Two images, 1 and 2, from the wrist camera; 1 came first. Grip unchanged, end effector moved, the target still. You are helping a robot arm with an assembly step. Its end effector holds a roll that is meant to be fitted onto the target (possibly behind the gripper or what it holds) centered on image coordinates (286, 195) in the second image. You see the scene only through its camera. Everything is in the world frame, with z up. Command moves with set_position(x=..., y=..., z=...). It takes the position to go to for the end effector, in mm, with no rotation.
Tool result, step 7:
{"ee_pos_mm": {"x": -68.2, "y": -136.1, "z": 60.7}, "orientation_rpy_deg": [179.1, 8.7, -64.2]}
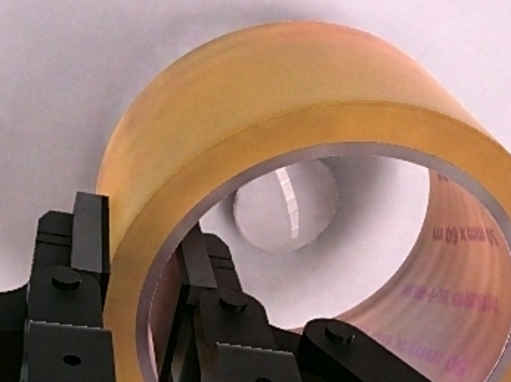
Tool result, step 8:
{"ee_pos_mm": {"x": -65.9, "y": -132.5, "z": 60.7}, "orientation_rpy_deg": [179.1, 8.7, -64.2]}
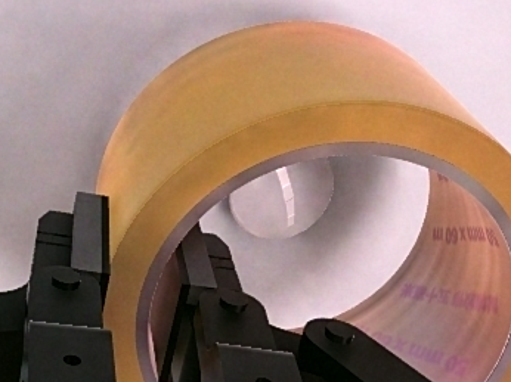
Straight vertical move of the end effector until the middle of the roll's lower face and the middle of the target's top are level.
set_position(x=-65.9, y=-132.5, z=49.4)
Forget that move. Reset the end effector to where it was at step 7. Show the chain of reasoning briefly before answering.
Now at {"x": -65.9, "y": -132.5, "z": 60.7}
Move by {"x": -2.3, "y": -3.6, "z": 0.0}
x: -65.9 - 2.3 = -68.2
y: -132.5 - 3.6 = -136.1
z: 60.7 + 0.0 = 60.7
Final answer: set_position(x=-68.2, y=-136.1, z=60.7)
